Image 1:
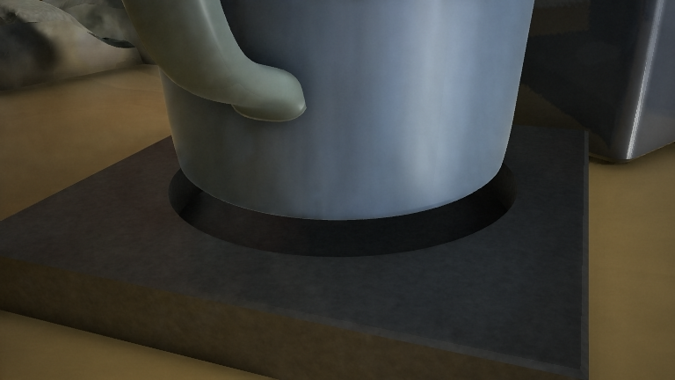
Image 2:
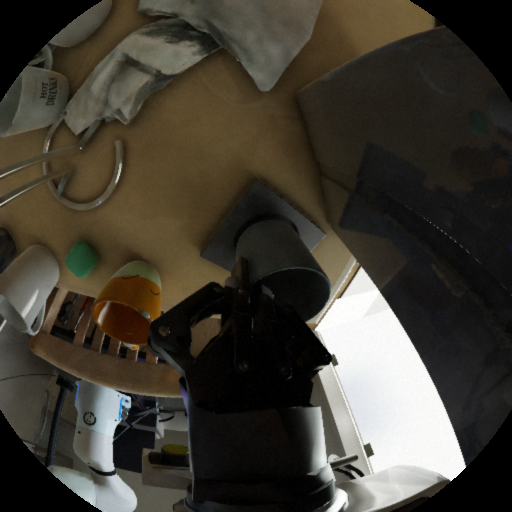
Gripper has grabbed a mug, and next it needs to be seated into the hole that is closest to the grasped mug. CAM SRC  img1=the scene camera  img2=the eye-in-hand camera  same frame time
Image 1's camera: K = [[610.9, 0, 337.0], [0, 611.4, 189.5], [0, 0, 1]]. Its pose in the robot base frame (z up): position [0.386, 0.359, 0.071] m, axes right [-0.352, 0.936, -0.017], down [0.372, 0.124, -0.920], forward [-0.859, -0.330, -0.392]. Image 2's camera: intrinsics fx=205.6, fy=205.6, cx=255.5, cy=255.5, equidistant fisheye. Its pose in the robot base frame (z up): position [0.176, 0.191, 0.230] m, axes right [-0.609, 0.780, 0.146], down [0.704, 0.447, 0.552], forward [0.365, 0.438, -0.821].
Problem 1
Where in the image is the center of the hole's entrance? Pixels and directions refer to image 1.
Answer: (342,174)

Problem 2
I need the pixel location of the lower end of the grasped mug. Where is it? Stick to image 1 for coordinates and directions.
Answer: (340,145)

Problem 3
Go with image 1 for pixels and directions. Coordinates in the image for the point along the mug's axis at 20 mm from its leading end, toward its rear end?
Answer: (339,65)

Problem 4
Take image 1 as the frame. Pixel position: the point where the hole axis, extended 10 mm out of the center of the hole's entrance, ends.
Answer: (341,136)

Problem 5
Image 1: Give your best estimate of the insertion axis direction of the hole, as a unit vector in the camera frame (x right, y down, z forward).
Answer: [0.02, 0.92, 0.39]

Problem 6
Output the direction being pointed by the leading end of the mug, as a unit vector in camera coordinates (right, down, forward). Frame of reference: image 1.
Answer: [0.01, 0.90, 0.44]

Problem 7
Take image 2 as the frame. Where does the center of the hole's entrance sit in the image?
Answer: (267,244)

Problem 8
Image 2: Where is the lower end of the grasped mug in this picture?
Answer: (268,248)

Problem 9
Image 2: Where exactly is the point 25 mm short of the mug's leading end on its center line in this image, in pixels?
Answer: (272,260)

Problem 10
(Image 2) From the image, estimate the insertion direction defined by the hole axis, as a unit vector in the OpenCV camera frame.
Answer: [-0.15, -0.55, 0.82]

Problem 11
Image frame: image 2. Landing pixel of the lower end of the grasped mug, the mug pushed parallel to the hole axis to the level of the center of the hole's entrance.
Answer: (267,245)

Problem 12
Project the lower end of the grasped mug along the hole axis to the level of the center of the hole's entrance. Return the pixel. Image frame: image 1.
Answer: (341,174)

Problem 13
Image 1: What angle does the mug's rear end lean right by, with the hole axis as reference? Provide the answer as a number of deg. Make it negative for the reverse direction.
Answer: 0

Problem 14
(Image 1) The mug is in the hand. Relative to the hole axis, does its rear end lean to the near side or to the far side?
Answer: near side

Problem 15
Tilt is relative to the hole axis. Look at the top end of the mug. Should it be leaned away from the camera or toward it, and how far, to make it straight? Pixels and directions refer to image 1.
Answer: Away from the camera, 3 degrees

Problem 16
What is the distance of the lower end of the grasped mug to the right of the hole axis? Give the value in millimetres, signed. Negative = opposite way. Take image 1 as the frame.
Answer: -0.3
